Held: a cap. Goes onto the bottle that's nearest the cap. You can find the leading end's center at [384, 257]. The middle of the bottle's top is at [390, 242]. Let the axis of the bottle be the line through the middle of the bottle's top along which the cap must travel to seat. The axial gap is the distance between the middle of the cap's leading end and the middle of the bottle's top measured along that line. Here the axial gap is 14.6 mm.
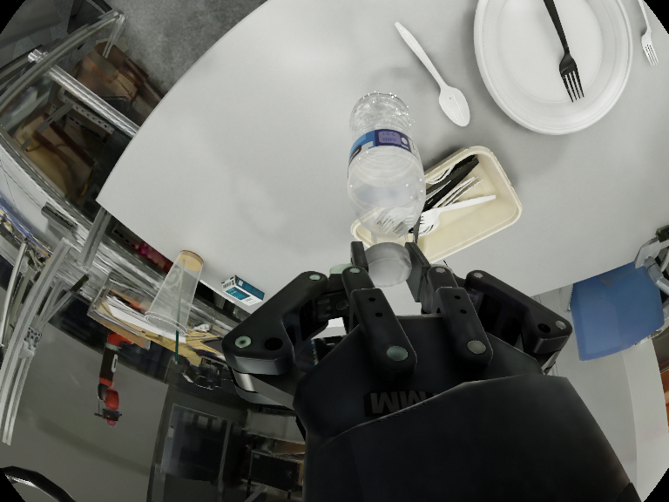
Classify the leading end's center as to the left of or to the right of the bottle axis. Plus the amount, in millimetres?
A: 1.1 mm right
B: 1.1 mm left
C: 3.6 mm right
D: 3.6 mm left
D
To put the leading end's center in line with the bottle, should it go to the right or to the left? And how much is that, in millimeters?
right, 3.6 mm
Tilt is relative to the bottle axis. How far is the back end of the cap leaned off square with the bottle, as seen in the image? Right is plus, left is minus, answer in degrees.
5.7°
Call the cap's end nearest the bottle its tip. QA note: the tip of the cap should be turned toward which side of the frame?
Right
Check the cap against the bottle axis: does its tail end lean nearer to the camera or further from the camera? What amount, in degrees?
nearer, 1.8°
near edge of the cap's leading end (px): [383, 241]
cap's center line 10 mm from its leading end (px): [386, 271]
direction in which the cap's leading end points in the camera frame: [0.00, -0.76, 0.65]
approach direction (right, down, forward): [0.09, -0.79, 0.61]
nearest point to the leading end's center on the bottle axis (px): [390, 260]
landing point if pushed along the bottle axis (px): [384, 239]
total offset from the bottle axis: 4.6 mm
